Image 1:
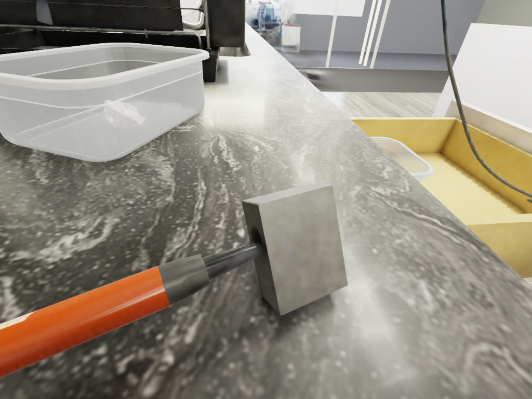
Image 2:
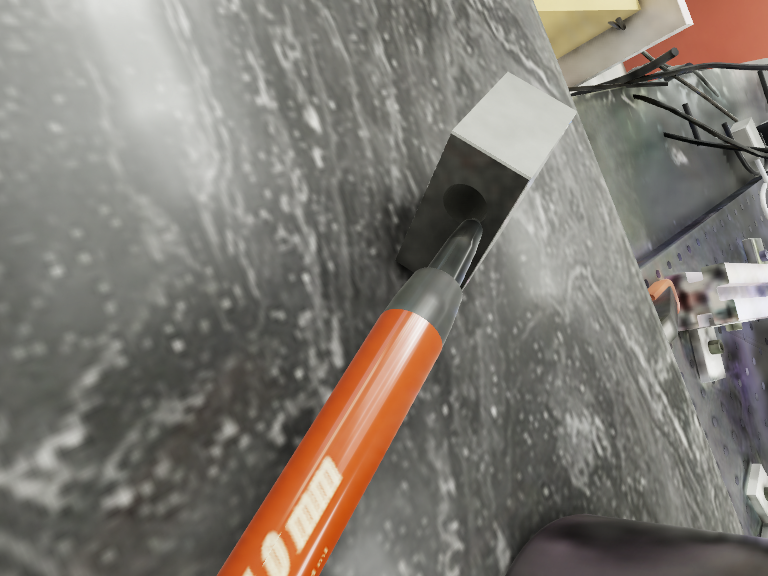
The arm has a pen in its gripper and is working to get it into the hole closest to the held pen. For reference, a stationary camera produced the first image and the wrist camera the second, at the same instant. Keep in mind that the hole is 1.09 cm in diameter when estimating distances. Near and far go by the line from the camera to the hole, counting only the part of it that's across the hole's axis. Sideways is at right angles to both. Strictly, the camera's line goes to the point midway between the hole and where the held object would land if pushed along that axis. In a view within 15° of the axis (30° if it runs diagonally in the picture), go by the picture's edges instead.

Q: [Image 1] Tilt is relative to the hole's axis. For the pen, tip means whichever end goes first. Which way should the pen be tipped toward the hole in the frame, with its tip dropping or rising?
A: dropping
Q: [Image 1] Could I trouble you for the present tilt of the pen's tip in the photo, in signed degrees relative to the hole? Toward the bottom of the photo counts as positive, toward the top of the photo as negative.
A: -3°
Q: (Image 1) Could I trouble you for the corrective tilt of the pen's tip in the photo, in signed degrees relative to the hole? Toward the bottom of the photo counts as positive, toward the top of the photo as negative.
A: +3°
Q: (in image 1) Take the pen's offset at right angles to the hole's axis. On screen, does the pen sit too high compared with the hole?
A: No
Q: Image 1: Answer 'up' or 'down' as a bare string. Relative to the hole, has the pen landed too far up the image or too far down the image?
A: down
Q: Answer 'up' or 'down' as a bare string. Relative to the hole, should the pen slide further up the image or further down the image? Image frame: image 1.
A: up
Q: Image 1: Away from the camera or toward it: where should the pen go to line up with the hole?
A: Away from it
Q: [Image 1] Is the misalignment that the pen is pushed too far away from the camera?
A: No
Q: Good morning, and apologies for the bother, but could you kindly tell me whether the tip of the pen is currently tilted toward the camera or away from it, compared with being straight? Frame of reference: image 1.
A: Away
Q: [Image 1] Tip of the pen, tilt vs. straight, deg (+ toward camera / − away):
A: -3°
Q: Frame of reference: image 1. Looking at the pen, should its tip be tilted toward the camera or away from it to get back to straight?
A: toward
